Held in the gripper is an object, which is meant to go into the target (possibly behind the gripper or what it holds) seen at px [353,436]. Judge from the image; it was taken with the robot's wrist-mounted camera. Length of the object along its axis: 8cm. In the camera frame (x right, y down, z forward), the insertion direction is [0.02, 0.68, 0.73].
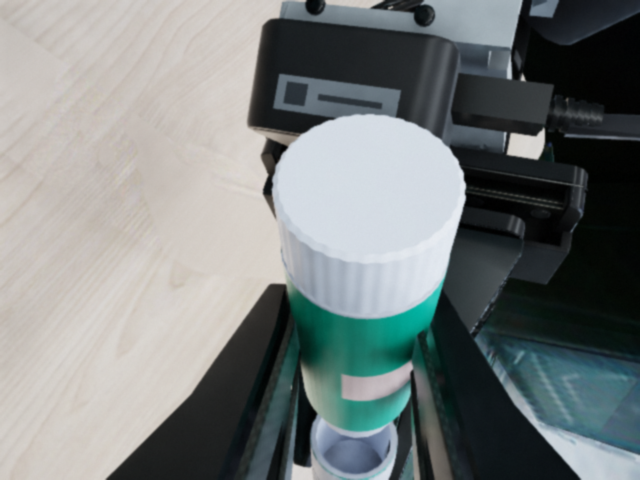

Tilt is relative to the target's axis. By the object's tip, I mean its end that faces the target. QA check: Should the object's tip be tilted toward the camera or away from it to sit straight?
The tip should be tilted 9.0° toward the camera.
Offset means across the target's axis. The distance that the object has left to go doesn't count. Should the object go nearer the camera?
No
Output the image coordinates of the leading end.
(356, 395)
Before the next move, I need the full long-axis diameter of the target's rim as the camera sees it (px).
76 px
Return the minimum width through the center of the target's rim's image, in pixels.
72 px
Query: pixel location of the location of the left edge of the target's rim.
(316, 432)
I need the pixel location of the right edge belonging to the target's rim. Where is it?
(391, 439)
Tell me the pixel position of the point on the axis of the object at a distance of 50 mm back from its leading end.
(361, 295)
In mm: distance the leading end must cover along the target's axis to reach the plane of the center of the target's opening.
29 mm
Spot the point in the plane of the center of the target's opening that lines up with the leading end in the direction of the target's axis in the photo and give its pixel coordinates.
(353, 445)
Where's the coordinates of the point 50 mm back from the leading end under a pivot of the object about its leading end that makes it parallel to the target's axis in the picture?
(365, 257)
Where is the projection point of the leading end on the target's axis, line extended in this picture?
(356, 384)
